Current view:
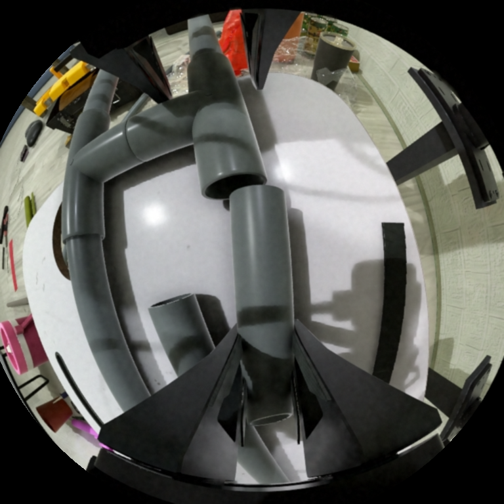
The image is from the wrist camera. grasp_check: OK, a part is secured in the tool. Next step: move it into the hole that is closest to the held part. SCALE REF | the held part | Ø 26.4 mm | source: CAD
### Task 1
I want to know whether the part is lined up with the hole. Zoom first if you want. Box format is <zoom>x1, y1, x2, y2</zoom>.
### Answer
<zoom>120, 160, 380, 420</zoom>
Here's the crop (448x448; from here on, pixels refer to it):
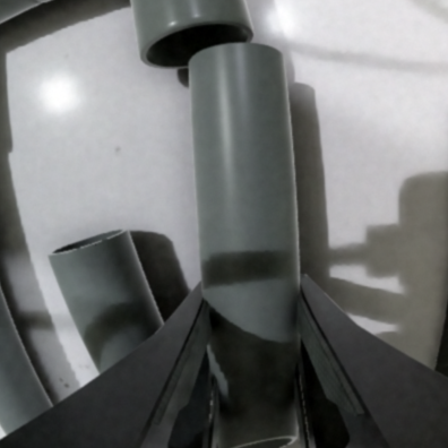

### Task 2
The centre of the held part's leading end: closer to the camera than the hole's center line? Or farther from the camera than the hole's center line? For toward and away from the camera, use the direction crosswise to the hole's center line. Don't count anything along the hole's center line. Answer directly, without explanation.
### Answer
Farther

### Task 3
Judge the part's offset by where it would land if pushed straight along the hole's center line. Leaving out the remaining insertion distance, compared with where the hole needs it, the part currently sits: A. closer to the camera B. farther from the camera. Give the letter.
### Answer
B

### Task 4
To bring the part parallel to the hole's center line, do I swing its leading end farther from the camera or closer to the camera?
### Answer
Closer

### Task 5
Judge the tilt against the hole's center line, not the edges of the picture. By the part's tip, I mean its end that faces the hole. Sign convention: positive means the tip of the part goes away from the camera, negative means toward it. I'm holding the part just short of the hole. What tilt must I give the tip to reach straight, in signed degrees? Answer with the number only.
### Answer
-3

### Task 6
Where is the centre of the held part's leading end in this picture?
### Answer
(236, 61)

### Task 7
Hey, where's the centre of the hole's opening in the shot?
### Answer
(197, 47)

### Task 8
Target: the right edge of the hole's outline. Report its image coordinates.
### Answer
(247, 36)

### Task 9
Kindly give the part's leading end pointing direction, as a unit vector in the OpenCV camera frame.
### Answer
[-0.06, -1.00, 0.07]

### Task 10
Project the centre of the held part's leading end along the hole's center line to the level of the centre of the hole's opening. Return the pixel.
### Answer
(231, 42)
